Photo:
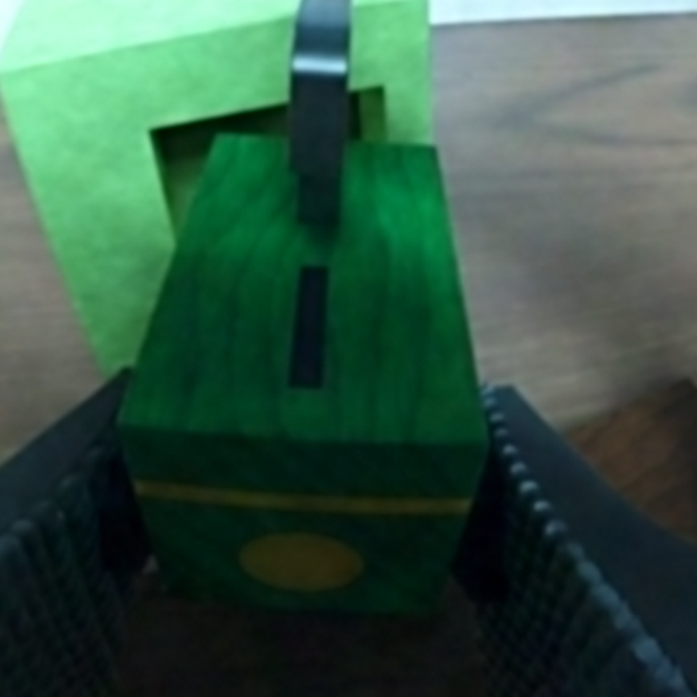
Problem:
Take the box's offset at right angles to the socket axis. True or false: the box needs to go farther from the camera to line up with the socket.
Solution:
False

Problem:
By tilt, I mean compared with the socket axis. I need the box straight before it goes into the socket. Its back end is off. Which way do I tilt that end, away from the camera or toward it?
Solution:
Away from the camera.

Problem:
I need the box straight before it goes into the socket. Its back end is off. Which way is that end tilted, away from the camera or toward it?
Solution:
Toward the camera.

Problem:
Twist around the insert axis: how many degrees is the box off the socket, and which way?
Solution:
7.3°, clockwise

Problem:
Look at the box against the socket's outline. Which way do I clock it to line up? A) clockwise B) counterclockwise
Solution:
B

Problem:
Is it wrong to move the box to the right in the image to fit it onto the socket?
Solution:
Yes

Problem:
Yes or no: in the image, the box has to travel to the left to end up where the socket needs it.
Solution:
Yes

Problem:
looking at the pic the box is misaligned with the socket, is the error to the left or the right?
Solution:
to the right

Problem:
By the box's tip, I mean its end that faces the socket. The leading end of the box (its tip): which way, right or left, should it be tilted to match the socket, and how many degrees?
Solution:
Left, 15.0°

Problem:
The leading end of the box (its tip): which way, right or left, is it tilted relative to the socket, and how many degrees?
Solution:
Right, 15.0°
